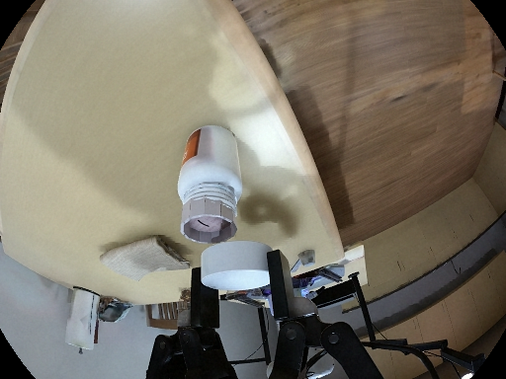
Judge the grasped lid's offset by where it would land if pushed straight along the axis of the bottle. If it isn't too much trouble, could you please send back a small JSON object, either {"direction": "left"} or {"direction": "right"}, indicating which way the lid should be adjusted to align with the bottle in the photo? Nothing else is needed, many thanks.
{"direction": "left"}
